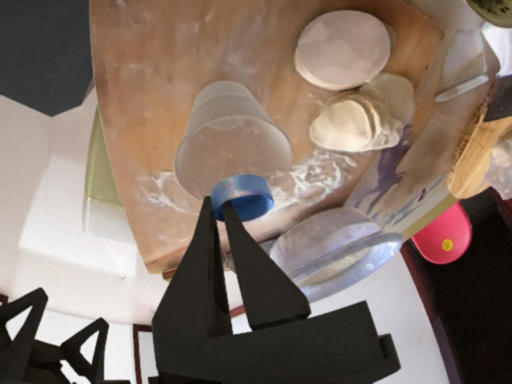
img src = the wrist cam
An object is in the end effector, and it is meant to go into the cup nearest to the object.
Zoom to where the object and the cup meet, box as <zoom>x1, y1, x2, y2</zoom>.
<zoom>170, 90, 370, 290</zoom>
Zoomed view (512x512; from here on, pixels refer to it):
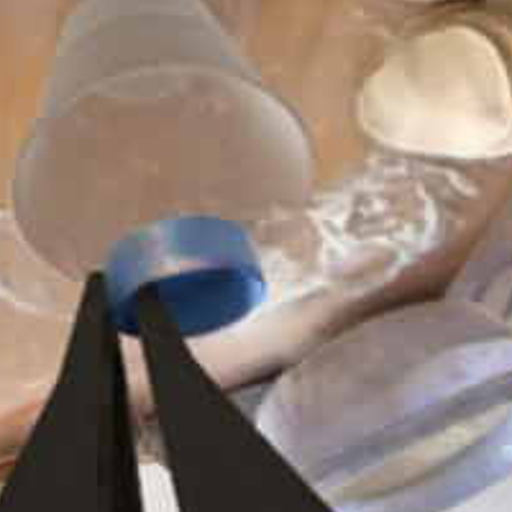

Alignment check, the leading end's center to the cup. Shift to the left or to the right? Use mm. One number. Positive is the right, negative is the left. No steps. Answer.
-0.4

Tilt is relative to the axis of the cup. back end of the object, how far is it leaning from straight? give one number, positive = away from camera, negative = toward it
+10°

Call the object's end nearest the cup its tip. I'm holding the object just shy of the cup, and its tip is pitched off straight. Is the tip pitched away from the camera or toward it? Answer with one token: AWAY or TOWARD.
TOWARD
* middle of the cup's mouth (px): (166, 200)
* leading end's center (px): (178, 256)
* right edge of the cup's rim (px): (314, 173)
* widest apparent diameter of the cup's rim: 304 px
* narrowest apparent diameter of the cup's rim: 220 px
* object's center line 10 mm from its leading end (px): (186, 297)
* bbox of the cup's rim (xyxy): [12, 70, 314, 293]
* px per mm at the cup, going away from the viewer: 3.0
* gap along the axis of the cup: 17.9 mm
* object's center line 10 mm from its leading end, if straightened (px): (185, 293)
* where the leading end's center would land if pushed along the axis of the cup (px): (167, 199)
